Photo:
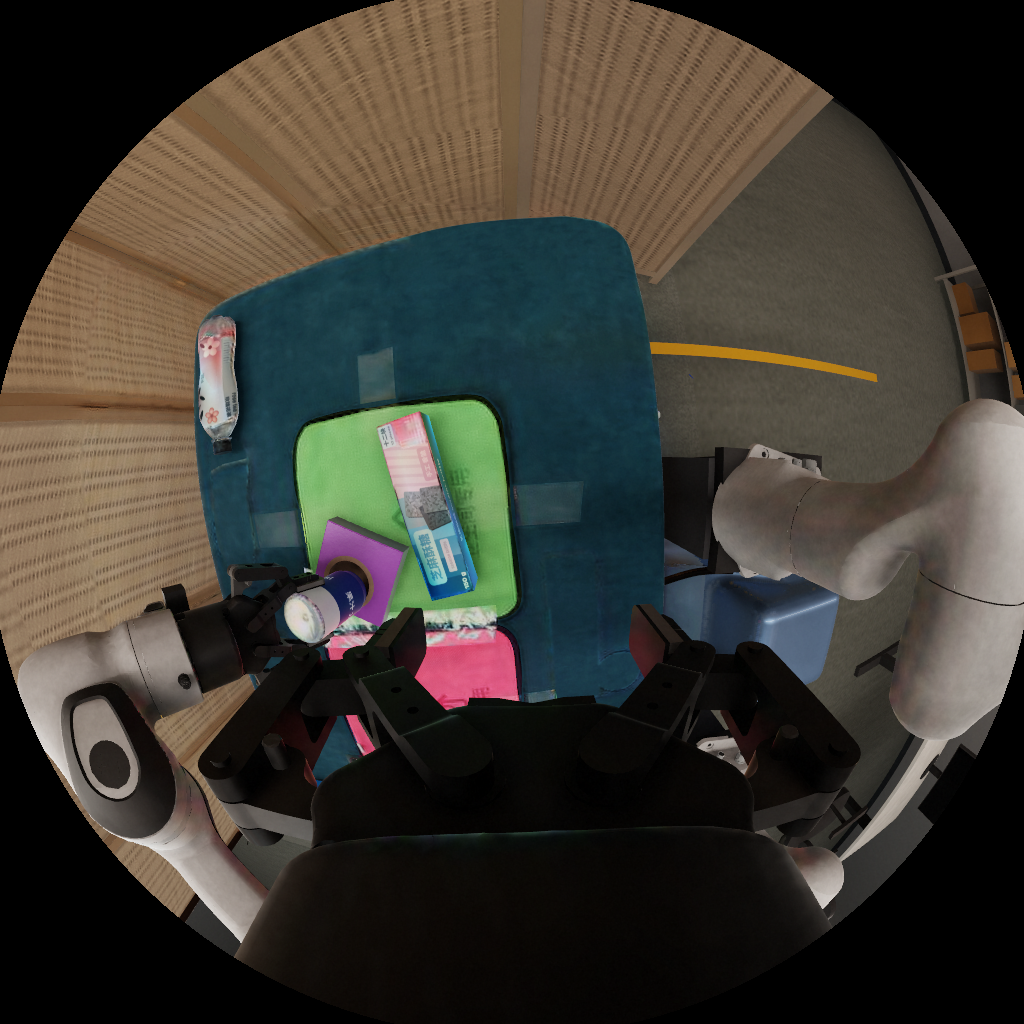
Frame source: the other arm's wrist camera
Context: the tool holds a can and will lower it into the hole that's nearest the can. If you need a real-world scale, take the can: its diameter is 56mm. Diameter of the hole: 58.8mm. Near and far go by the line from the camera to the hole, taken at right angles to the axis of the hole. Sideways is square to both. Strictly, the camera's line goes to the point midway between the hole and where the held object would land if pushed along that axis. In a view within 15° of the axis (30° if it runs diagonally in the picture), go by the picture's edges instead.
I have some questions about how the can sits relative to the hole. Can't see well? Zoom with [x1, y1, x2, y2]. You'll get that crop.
[280, 520, 400, 640]
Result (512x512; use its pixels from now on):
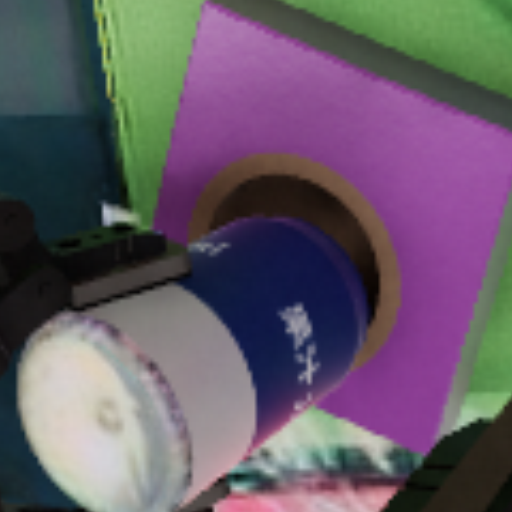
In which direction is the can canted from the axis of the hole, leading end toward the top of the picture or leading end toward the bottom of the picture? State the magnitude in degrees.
5° down
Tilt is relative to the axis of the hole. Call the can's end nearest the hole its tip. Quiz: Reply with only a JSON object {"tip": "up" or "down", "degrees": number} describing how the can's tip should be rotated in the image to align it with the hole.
{"tip": "up", "degrees": 5}
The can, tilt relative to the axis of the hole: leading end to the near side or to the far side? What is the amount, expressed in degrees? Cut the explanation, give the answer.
6° to the near side
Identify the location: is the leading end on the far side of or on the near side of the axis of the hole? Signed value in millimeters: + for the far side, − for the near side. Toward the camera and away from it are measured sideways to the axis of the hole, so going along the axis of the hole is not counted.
-2.0
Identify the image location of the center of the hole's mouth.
[290, 268]
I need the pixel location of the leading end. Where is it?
[297, 296]
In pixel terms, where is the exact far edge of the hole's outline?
[231, 318]
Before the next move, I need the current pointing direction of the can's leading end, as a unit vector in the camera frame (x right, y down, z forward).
[0.13, -0.15, 0.98]
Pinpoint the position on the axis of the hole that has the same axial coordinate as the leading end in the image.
[277, 279]
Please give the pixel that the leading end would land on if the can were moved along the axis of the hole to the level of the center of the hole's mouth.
[311, 284]
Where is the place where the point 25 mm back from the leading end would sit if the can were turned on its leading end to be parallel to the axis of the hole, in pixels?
[262, 326]
